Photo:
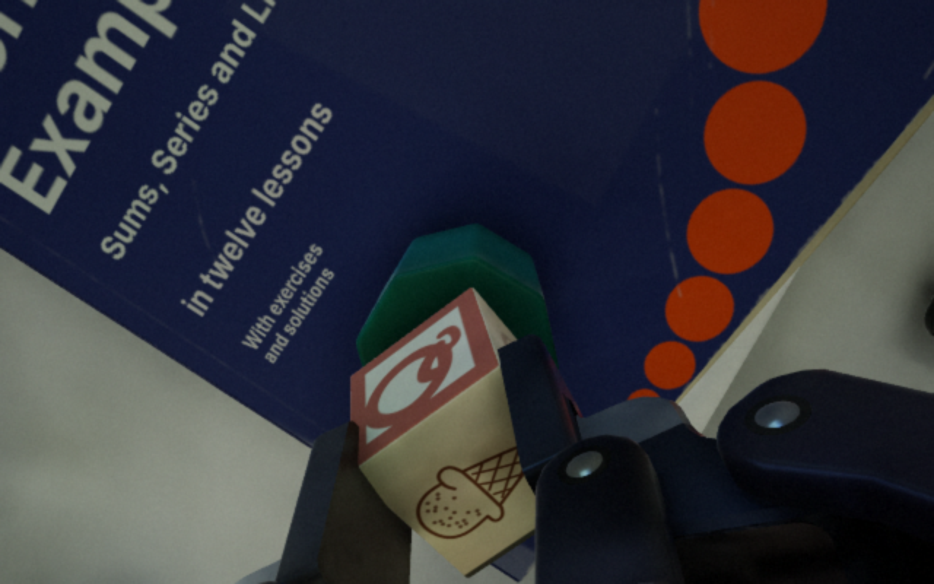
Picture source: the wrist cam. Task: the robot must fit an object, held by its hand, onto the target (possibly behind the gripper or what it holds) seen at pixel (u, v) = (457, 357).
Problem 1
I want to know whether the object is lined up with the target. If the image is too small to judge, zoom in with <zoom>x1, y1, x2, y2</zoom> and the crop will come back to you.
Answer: <zoom>150, 80, 620, 550</zoom>
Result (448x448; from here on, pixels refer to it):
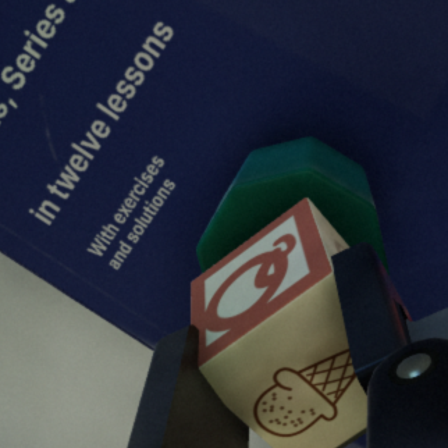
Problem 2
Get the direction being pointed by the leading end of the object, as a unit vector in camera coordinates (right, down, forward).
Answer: [-0.14, -0.42, 0.90]
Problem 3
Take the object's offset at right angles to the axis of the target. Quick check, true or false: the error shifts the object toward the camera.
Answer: False
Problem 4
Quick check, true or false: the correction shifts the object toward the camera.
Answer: True
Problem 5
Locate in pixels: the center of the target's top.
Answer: (292, 264)
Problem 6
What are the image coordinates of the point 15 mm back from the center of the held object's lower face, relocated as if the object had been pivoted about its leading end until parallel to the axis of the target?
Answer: (292, 321)
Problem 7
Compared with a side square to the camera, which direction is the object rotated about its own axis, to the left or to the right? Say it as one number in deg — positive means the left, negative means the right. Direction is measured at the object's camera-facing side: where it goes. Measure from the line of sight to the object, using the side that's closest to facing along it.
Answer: +25
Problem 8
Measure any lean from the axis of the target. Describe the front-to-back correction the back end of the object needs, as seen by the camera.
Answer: Leaning toward the camera
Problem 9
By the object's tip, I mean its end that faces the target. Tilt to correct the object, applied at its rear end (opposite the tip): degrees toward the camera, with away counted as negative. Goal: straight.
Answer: 10°
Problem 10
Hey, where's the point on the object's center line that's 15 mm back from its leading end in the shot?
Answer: (305, 333)
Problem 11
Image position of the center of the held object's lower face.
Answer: (294, 290)
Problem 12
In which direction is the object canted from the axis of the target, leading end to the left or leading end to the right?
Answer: left
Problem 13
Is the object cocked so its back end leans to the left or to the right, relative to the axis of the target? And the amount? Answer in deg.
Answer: right, 10°
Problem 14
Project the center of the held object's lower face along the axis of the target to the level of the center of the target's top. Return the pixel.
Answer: (295, 283)
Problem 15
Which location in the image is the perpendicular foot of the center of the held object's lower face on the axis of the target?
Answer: (291, 271)
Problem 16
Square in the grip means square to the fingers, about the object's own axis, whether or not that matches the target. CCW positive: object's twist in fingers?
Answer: +11°
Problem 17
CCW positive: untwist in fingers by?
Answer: -11°
